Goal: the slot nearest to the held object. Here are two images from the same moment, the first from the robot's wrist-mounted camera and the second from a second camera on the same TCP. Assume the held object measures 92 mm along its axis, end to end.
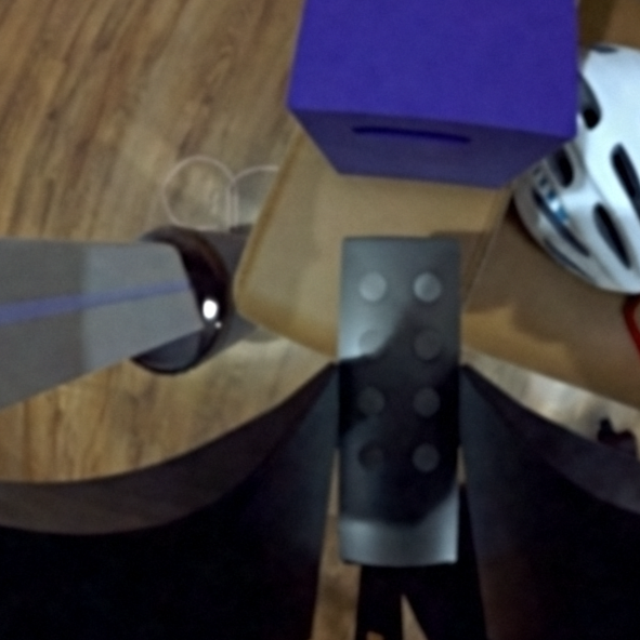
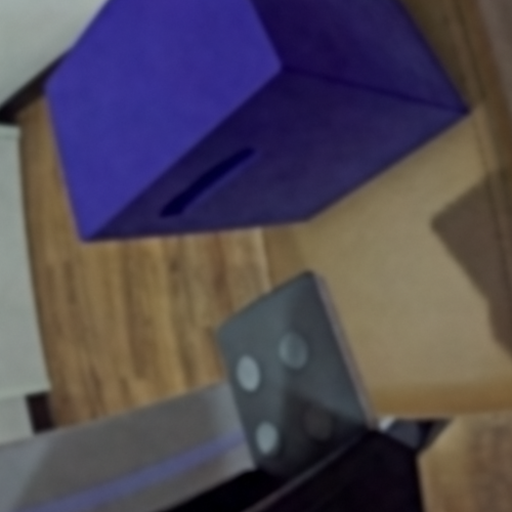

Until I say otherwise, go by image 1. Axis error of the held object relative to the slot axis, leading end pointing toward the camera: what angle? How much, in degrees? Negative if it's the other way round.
-12
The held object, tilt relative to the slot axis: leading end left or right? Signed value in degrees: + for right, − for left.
-4
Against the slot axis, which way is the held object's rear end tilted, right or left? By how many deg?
right, 4°
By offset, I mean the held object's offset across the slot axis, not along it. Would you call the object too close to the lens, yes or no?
No
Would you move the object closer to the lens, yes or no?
Yes
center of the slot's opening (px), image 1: (411, 134)
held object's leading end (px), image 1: (401, 239)
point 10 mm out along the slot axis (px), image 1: (408, 170)
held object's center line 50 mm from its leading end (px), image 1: (398, 423)
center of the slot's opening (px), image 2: (205, 185)
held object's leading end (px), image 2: (264, 302)
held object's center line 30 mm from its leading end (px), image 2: (307, 433)
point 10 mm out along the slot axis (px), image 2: (220, 226)
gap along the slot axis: 29 mm
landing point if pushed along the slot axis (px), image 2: (218, 186)
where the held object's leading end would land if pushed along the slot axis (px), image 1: (410, 138)
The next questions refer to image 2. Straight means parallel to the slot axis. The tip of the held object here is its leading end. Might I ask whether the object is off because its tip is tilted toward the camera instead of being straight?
No
